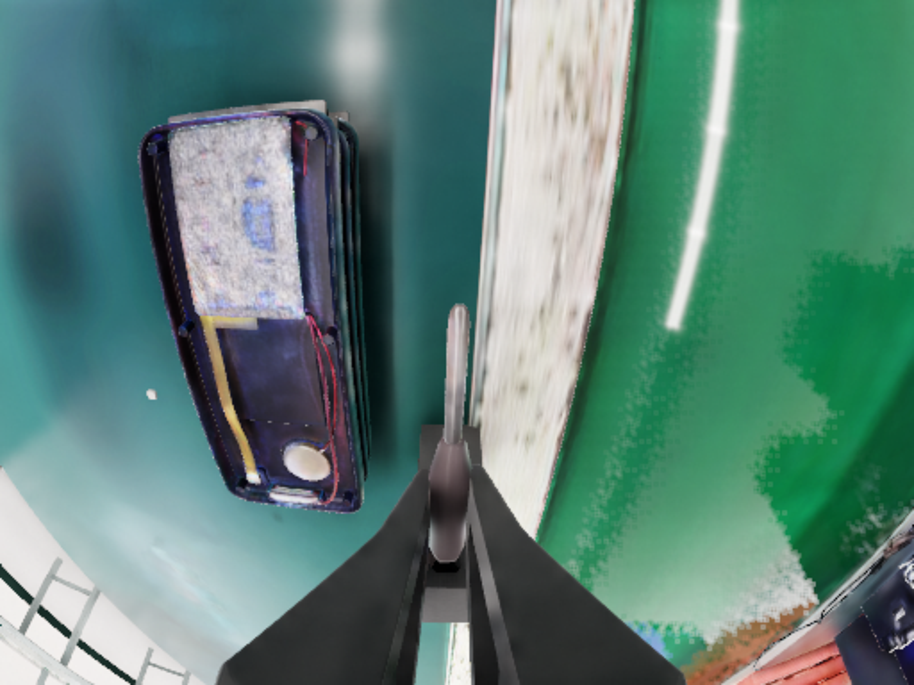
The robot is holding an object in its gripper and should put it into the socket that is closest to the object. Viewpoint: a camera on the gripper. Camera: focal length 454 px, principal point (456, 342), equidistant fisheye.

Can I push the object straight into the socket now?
No. Tilt the object's back end 6° away from the viewer, pivoting on its leading end. Then slide it straight in.
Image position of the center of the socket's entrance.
(445, 558)
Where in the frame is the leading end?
(446, 551)
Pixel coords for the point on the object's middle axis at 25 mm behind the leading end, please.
(448, 508)
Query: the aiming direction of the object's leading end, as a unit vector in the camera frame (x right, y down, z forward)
[-0.04, 0.80, 0.60]
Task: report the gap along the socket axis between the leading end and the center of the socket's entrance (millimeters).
3
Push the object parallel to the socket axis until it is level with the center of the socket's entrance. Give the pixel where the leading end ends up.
(446, 557)
